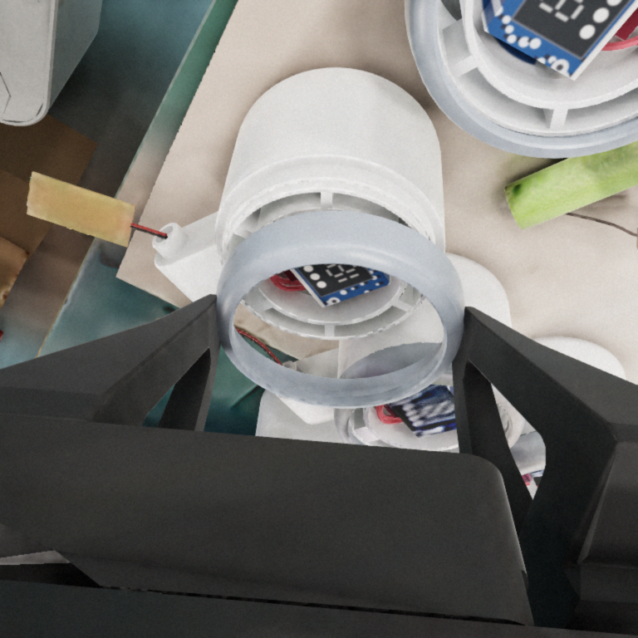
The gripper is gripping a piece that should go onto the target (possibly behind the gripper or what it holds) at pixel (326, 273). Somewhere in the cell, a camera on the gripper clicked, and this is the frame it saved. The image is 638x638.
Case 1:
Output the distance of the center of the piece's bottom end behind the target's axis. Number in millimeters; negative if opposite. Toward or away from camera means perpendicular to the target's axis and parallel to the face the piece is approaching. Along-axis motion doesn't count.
5.9
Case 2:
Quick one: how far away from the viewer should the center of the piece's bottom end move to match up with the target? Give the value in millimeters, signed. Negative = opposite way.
-5.9
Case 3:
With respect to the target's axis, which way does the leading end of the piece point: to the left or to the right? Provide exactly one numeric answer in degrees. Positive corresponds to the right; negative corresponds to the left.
0
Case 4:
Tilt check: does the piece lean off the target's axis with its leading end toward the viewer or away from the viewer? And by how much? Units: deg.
2° away
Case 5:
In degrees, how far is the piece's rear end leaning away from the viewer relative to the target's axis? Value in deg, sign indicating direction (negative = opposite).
-2
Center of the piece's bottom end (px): x=339, y=307
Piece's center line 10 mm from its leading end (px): x=337, y=338
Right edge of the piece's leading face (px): x=461, y=317
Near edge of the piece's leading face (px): x=348, y=210
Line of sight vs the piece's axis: 46°
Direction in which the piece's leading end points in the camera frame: [0.07, -0.73, 0.67]
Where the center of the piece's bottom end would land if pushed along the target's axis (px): x=340, y=291
